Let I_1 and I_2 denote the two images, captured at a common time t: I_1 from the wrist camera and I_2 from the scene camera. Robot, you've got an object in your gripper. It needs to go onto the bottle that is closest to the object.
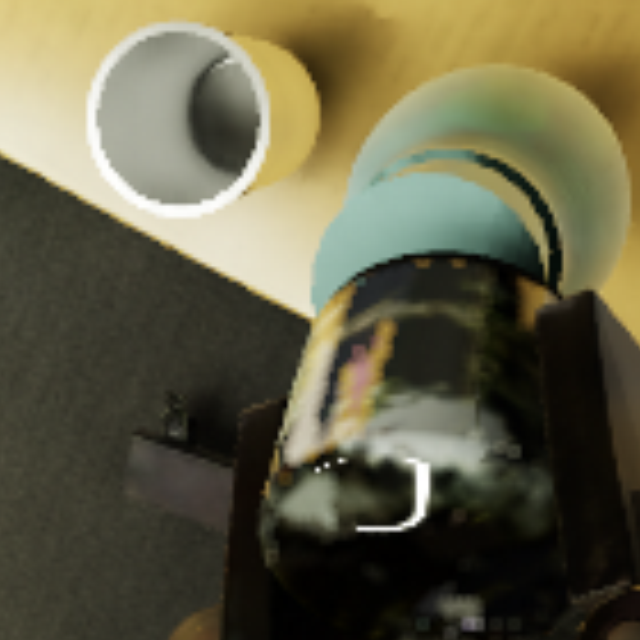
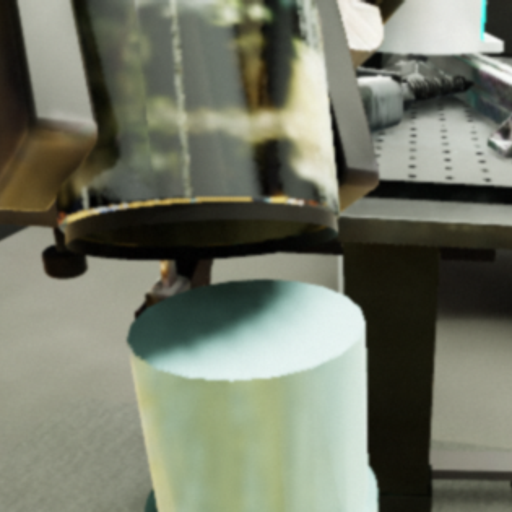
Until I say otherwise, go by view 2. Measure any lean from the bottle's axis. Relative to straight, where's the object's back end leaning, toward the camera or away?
It's leaning away from the camera.

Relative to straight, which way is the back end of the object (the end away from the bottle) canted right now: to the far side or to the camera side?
Far side

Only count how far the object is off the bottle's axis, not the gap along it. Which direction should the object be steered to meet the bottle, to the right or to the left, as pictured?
It should be steered to the right.

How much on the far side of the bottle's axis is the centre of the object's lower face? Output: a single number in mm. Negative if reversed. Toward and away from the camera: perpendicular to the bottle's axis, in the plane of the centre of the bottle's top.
8

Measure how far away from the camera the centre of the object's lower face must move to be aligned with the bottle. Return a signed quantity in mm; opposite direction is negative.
-8

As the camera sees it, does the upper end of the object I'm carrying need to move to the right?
Yes
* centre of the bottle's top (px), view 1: (427,291)
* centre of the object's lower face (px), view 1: (453,363)
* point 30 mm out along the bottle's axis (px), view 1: (394,335)
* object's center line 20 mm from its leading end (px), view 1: (441,476)
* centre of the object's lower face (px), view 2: (209,244)
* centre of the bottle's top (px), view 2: (249,321)
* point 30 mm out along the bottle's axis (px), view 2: (232,100)
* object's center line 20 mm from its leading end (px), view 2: (193,104)
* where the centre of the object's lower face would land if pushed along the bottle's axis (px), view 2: (215,301)
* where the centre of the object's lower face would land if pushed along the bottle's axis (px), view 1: (460,348)

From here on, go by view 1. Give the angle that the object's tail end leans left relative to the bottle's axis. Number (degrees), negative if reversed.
-1
